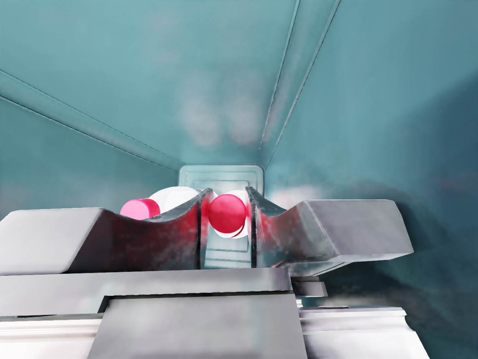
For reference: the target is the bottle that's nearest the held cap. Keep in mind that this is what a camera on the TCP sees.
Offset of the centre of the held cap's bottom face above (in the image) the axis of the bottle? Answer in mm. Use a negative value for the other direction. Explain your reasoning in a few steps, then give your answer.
Leading end at (228, 211), bottle at (226, 223)
Gap along the axis ≈ 3.2 mm
Pushed straight on, it lands at (228, 211)
Its miss has a component of 12.2 px toward the top of the picture
Scale that way ≈ 1.14 px/mm
Offset = 12.2 / 1.14 = 10.7 mm
Answer: 10.7
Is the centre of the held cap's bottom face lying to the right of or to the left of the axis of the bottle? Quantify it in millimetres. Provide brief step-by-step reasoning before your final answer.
Leading end at (228, 211), bottle at (226, 223)
Gap along the axis ≈ 3.2 mm
Pushed straight on, it lands at (228, 211)
Its miss has a component of 2.4 px to the right
Scale that way ≈ 1.1 px/mm
Offset = 2.4 / 1.1 = 2.2 mm
Answer: Right, 2.2 mm
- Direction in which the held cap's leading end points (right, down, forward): [0.02, 0.12, 0.99]
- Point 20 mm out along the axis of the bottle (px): (221, 228)
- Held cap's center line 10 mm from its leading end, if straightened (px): (226, 213)
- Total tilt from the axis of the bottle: 5°
